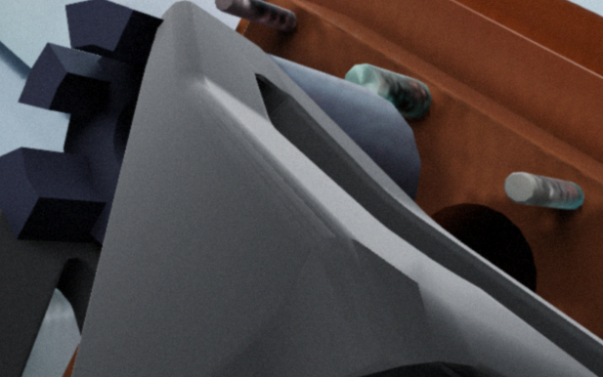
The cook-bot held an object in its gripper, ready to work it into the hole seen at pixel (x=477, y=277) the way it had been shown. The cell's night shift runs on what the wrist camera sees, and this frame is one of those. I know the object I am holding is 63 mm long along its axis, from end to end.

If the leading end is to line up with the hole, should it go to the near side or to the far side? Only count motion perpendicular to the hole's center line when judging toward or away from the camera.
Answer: far side
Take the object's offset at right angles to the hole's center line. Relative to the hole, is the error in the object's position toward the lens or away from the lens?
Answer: Toward the lens
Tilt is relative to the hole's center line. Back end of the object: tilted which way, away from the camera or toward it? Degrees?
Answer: Toward the camera, 5°
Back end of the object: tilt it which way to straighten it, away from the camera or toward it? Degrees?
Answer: Away from the camera, 5°
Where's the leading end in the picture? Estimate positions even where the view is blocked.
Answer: (341, 173)
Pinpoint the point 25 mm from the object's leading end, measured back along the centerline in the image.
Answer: (259, 160)
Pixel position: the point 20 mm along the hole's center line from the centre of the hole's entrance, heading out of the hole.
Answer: (432, 278)
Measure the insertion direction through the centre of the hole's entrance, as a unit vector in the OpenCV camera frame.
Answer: [0.62, 0.16, 0.77]
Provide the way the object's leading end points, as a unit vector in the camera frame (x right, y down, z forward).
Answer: [0.55, 0.17, 0.82]
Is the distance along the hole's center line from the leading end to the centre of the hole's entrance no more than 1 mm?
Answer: no
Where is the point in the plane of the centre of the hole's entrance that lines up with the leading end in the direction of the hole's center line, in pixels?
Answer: (487, 193)
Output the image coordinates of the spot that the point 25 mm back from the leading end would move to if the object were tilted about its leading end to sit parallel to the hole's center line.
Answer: (247, 160)
